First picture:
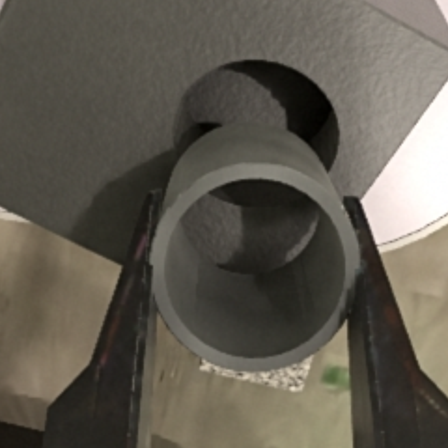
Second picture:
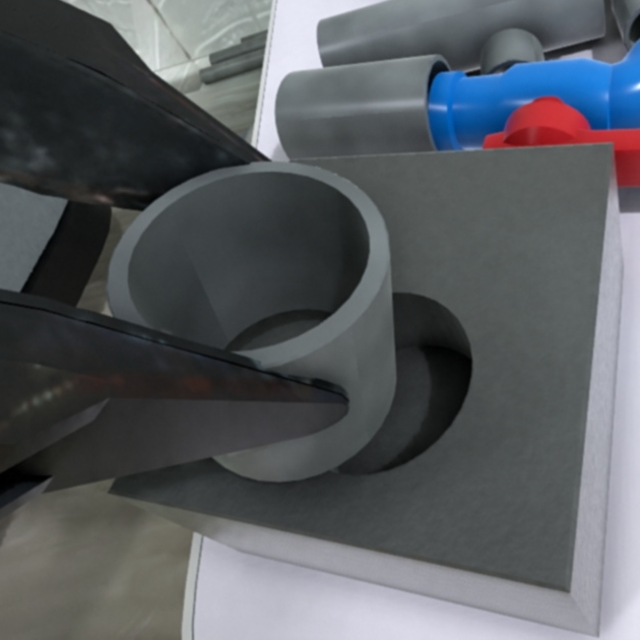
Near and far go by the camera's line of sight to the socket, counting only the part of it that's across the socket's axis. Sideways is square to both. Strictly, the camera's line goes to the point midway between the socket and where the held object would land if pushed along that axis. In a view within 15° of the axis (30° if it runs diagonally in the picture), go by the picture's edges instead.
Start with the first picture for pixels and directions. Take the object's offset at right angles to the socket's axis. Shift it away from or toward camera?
Toward

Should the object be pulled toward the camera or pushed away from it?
pulled

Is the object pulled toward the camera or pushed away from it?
pushed

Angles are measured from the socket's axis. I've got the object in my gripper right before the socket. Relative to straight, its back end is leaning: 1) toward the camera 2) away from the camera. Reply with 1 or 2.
1

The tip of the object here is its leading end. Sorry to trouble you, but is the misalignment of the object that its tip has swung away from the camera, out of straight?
Yes

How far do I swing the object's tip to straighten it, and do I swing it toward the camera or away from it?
18.0°, toward the camera

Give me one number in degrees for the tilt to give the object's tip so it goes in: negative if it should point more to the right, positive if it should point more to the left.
-3.1°

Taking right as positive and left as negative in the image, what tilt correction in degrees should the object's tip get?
3.1°

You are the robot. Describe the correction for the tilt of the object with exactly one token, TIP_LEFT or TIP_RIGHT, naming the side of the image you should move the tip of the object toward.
TIP_RIGHT
